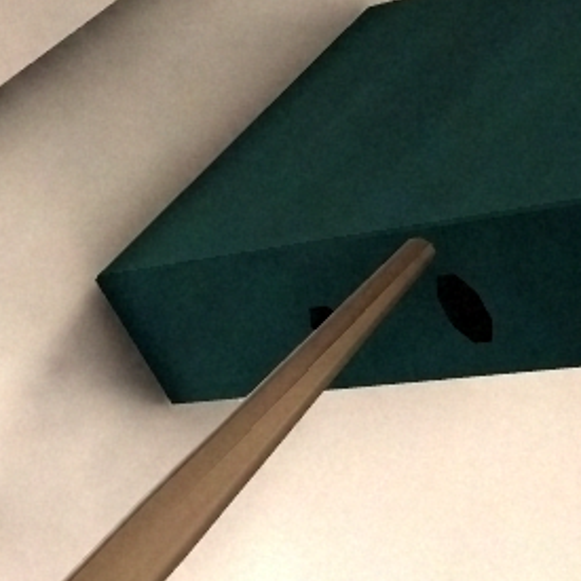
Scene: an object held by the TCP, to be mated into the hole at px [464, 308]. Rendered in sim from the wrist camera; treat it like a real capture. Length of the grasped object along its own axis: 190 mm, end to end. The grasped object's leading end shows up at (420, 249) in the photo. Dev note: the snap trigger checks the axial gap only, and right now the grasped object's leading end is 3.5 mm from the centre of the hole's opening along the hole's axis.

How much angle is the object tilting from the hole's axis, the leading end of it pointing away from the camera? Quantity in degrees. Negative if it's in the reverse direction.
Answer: 1.1
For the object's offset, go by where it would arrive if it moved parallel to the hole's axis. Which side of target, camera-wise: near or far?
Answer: Near.
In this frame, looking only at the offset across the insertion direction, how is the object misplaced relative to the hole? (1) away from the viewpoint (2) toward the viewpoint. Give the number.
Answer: 2
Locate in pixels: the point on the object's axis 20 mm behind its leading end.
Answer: (276, 405)
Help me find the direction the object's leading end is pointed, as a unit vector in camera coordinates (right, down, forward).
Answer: [0.62, -0.69, 0.37]
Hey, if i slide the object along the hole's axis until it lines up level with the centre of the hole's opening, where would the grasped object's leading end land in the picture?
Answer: (445, 223)
